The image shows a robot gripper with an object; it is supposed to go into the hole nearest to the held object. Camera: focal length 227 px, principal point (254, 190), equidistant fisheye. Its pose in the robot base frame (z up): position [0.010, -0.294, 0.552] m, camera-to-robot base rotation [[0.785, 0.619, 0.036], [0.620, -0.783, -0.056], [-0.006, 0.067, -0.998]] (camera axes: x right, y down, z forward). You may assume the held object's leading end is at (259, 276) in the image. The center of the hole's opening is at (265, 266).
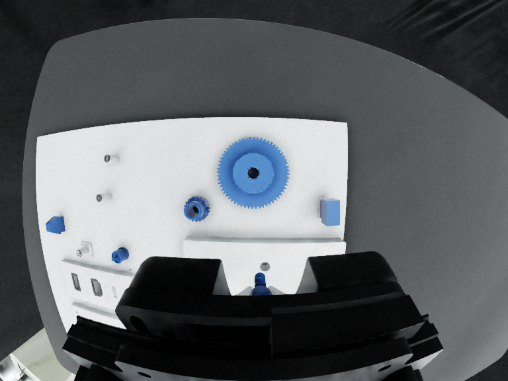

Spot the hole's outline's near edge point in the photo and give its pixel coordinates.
(264, 262)
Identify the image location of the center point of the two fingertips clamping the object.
(259, 290)
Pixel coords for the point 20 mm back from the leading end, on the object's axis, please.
(260, 292)
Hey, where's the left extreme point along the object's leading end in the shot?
(254, 276)
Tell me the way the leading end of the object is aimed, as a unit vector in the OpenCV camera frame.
[0.00, -0.23, 0.97]
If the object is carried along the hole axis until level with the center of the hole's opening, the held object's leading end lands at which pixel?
(259, 263)
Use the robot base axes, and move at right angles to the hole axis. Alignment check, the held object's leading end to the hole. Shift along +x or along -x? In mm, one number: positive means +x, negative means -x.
+6
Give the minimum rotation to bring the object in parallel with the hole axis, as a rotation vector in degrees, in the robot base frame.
[-7, -6, 0]
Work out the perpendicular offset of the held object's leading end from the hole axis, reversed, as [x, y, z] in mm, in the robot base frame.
[5.9, 0.8, 0.0]
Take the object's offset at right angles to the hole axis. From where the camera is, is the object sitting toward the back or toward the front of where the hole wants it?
front
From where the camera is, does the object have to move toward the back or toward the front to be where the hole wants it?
back
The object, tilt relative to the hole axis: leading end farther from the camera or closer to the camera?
closer
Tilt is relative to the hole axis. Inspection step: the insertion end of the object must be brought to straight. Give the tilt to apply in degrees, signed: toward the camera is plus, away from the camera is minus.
-9°
